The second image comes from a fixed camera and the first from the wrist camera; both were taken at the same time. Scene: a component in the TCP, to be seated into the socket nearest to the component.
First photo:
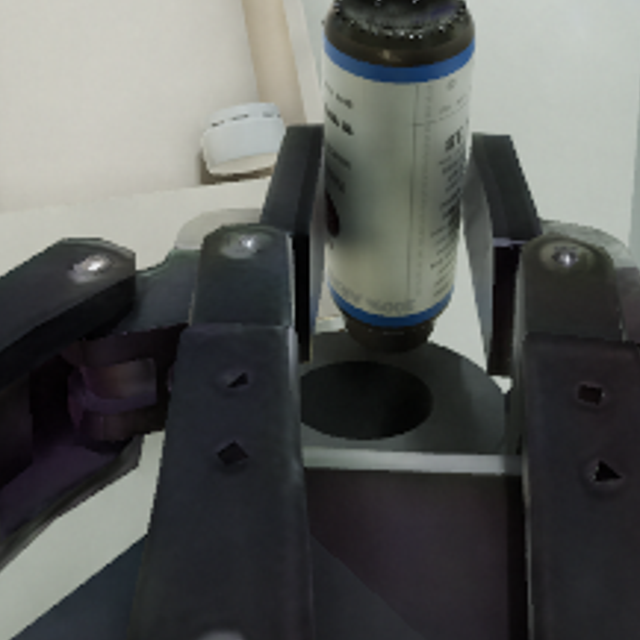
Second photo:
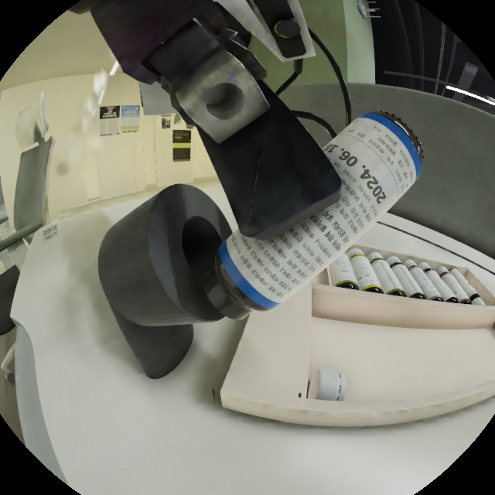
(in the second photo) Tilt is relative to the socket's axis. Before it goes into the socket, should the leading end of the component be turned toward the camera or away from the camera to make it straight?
away
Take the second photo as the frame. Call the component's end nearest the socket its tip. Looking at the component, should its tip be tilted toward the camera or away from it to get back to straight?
away
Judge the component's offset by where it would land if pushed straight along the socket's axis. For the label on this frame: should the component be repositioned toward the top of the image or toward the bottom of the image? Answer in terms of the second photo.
Top
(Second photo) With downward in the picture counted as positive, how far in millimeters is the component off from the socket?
+17 mm
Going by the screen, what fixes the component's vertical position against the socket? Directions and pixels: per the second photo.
Bring it higher
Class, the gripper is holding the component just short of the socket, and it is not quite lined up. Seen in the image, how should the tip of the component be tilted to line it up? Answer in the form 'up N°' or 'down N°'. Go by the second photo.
up 25°
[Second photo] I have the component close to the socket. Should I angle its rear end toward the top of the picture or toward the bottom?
Bottom
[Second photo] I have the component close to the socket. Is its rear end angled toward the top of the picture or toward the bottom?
Top
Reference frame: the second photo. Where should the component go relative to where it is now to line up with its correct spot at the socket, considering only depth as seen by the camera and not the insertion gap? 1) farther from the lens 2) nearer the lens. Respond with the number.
1
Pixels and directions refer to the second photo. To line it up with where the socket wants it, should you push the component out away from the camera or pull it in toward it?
Push out
